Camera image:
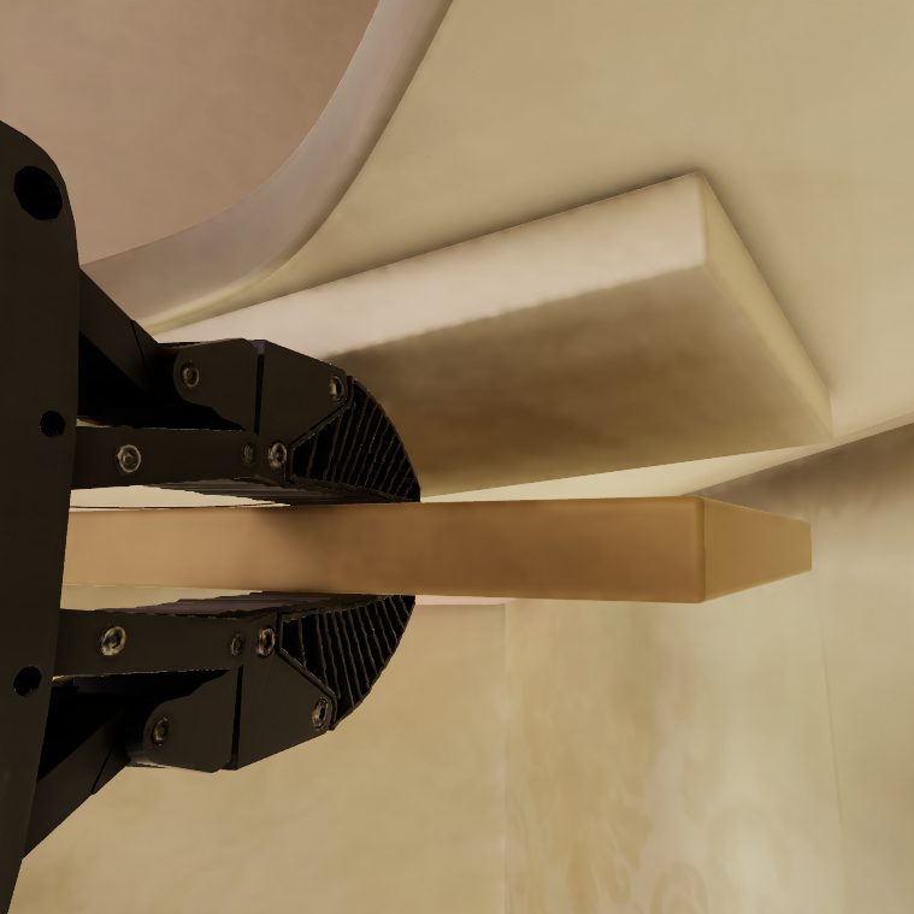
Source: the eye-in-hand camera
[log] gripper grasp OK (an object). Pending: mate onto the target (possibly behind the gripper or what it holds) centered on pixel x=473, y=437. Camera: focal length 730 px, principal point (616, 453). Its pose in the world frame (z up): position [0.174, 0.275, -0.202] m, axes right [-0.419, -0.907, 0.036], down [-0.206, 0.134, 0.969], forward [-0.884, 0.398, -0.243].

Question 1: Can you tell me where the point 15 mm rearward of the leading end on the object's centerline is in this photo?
(445, 566)
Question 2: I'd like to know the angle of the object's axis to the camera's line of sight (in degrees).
88°
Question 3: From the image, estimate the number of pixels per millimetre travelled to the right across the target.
3.0
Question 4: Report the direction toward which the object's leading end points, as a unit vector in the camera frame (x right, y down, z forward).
[0.00, -0.99, 0.12]
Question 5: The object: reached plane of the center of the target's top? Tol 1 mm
No
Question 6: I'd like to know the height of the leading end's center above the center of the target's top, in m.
0.0290 m
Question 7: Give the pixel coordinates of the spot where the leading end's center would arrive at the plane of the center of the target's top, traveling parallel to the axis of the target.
(448, 429)
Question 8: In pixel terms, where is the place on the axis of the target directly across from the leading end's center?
(472, 522)
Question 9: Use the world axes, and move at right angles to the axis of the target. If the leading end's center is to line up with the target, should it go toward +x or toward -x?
-x
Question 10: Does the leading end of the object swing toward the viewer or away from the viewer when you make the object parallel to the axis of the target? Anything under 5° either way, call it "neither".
Away
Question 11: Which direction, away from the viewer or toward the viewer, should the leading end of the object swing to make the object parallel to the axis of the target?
Away
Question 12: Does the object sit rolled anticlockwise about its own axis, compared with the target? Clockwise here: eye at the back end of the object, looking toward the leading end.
No
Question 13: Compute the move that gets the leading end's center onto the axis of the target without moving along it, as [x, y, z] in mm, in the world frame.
[-11.8, -1.1, 0.0]
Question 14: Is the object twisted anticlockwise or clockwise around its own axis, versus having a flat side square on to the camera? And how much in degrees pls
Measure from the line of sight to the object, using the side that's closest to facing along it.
Anticlockwise, 34°
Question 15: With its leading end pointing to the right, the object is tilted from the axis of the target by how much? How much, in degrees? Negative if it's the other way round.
1
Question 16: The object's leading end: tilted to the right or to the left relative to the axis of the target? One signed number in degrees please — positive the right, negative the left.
1
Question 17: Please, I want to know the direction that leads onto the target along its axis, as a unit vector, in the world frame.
[0.00, 0.00, -1.00]
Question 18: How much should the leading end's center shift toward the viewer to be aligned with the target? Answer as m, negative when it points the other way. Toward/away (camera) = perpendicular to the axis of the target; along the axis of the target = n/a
-0.0088
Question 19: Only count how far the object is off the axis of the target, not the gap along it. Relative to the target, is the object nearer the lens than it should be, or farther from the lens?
Nearer
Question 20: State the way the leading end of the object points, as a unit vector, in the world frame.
[0.10, -0.08, -0.99]
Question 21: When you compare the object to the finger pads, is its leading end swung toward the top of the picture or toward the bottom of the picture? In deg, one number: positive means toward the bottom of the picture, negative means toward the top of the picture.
-90
